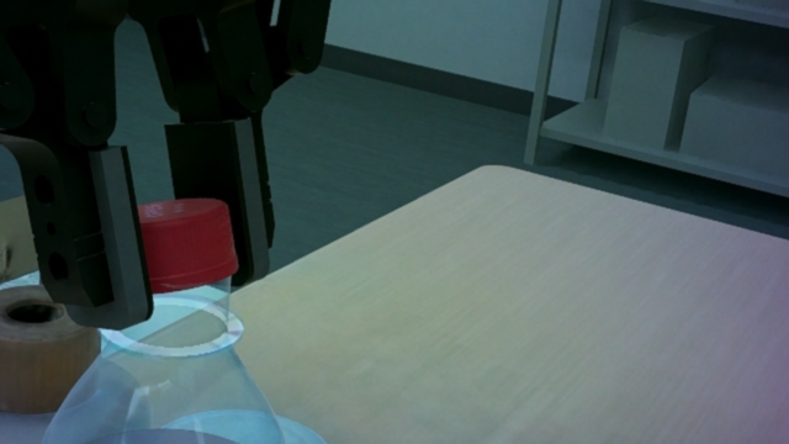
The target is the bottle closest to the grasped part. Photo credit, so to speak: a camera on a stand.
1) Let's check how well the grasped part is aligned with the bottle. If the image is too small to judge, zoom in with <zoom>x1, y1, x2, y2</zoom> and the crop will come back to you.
<zoom>0, 140, 300, 440</zoom>
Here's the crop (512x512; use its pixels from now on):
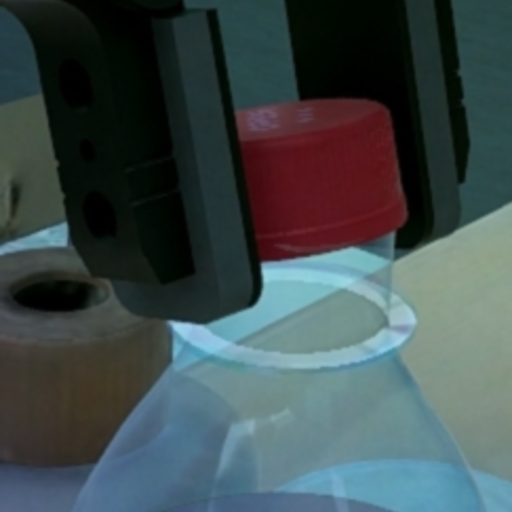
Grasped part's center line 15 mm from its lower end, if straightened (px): (300, 124)
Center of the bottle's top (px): (293, 309)
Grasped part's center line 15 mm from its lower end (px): (278, 119)

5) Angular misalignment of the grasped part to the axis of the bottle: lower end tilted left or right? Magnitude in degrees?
Right, 11°

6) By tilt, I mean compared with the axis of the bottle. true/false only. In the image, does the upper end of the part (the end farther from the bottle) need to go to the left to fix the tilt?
false
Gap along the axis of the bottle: 10.1 mm
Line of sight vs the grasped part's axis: 77°
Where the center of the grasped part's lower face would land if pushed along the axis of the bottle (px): (292, 304)

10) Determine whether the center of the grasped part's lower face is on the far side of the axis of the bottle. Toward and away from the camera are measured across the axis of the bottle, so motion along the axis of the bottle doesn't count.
Yes
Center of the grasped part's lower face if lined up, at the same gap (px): (296, 238)
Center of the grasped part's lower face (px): (295, 233)
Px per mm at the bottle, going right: 7.8

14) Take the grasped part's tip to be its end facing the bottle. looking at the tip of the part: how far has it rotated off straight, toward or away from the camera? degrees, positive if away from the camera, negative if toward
-11°

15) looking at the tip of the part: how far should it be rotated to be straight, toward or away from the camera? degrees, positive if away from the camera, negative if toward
+11°
